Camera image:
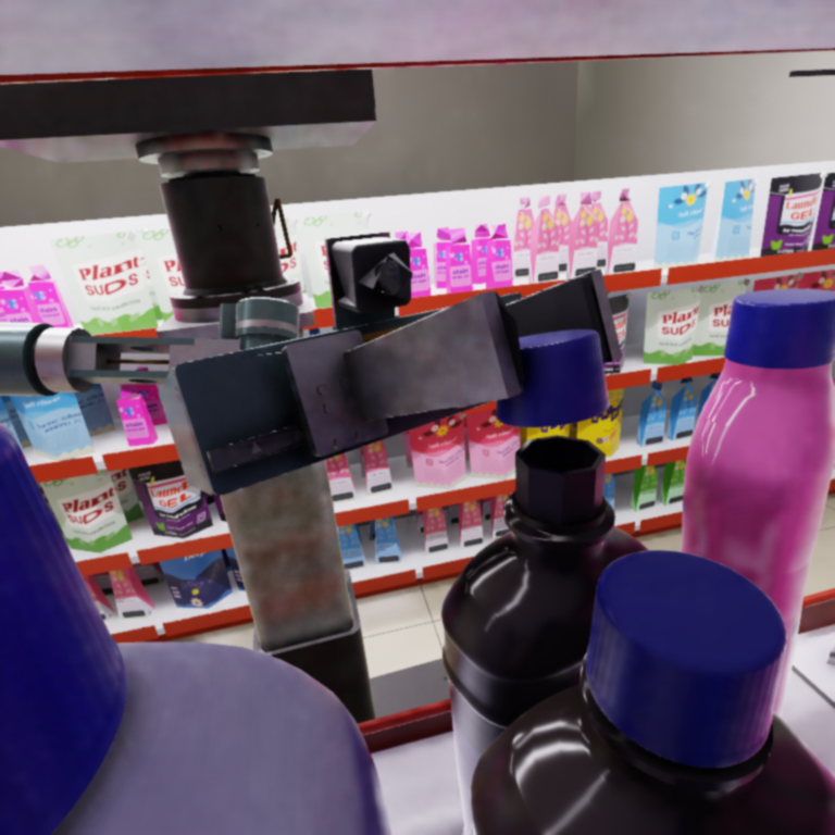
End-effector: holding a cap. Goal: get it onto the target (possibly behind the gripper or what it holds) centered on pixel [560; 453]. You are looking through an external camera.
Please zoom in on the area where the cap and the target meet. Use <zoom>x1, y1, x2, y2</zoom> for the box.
<zoom>420, 270, 650, 500</zoom>
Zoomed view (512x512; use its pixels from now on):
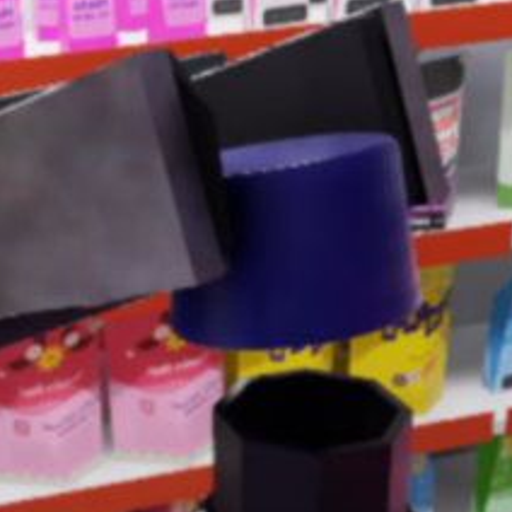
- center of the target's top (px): (312, 409)
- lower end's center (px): (293, 313)
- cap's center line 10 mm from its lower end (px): (283, 231)
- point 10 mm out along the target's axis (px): (314, 332)
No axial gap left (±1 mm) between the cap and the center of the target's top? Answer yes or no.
no
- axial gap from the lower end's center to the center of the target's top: 11.5 mm
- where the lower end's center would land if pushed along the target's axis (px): (291, 401)
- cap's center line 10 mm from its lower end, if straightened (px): (295, 233)
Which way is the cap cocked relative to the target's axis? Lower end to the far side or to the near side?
near side
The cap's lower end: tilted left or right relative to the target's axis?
right
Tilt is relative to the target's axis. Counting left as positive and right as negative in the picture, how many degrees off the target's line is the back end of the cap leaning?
8°
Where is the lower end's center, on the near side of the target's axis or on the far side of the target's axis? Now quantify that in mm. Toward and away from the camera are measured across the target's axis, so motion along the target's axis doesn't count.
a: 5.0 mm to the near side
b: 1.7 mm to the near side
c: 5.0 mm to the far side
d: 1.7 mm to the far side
d
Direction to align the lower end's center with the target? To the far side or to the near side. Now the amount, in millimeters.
1.7 mm to the near side
